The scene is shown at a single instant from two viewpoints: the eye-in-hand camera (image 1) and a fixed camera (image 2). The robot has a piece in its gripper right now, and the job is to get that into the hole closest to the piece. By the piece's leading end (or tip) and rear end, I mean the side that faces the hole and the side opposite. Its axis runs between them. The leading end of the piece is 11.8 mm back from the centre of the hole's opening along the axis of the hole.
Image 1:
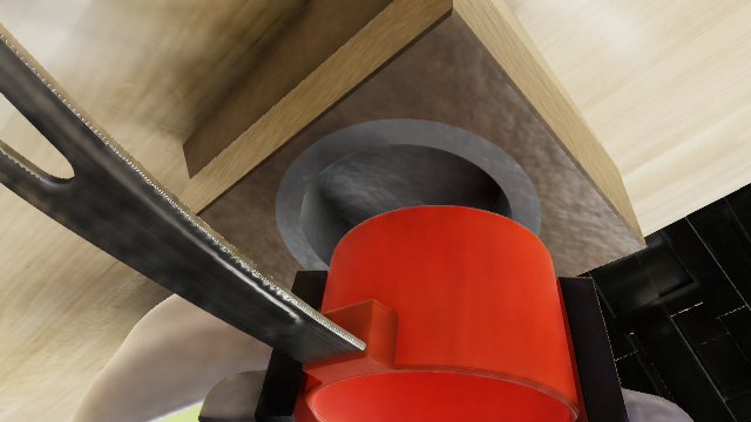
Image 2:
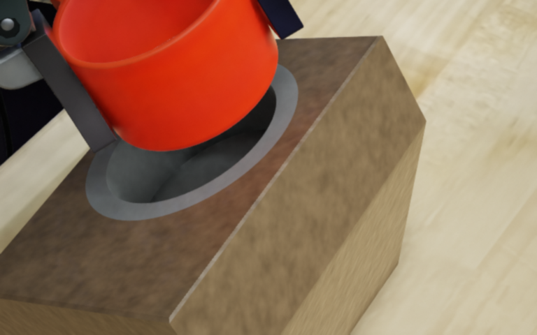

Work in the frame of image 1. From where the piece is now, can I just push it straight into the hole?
Not yet. Tilt the piece's rear end 8.6° towards the camera, pivoting on its leading end. Move the piece 8.9 mm left and 0.7 mm away from the camera. Then guide it straight in.
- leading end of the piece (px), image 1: (439, 264)
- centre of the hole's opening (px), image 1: (404, 229)
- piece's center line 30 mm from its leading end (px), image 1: (437, 391)
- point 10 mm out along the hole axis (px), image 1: (402, 258)
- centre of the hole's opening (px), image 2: (190, 136)
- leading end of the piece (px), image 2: (197, 88)
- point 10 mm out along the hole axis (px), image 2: (173, 109)
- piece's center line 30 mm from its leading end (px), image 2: (149, 9)
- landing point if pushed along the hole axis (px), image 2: (217, 120)
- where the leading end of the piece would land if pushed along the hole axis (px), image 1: (439, 229)
